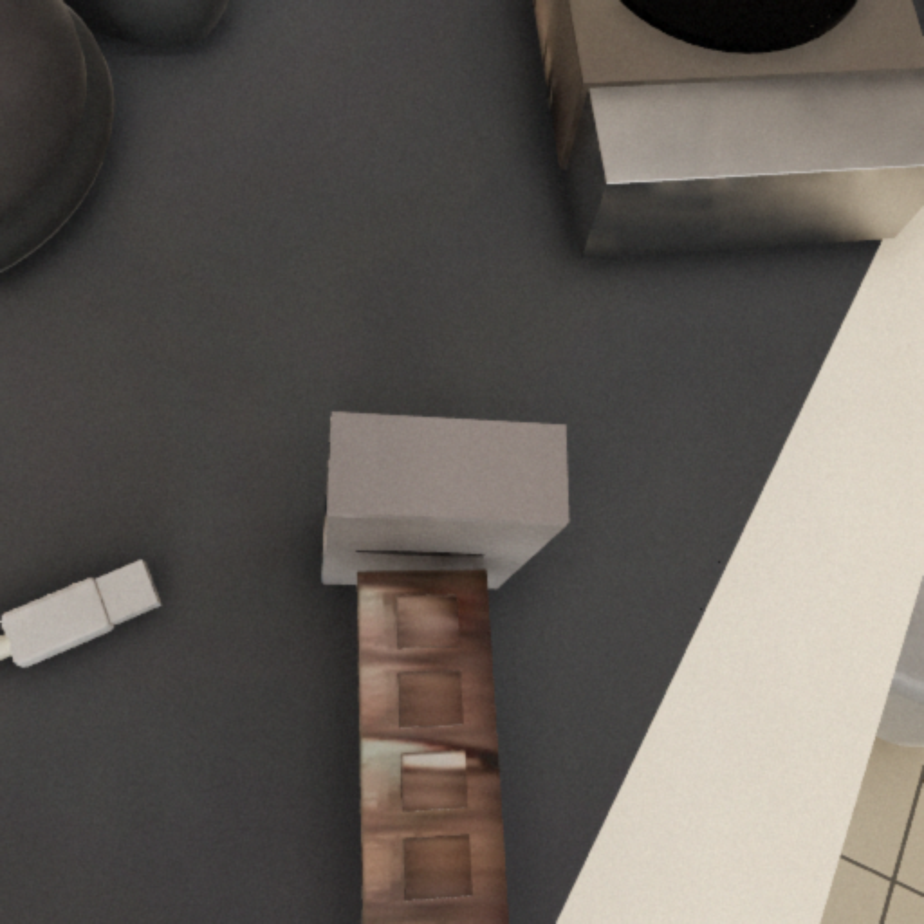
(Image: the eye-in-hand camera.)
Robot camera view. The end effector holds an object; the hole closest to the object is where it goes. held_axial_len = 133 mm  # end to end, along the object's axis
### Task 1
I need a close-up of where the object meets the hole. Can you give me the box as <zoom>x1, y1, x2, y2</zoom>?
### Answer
<zoom>120, 374, 670, 924</zoom>
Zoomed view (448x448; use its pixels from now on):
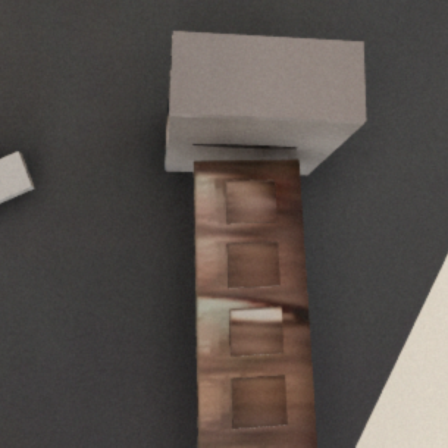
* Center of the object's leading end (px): (246, 160)
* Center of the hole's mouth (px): (246, 146)
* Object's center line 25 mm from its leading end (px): (250, 257)
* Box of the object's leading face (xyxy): [193, 158, 299, 161]
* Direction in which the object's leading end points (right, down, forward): [-0.05, -0.94, 0.33]
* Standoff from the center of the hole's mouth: 3.8 mm
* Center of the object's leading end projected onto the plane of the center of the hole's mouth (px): (247, 146)
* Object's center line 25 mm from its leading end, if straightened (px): (245, 257)
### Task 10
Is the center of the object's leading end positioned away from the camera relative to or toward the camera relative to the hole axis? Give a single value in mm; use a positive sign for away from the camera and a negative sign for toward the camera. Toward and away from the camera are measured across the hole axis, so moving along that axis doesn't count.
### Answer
-0.3
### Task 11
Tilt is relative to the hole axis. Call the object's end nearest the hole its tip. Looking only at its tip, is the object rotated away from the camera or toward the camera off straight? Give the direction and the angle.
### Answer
Away from the camera, 2°
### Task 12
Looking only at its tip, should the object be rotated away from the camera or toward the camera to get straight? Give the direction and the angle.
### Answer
Toward the camera, 2°
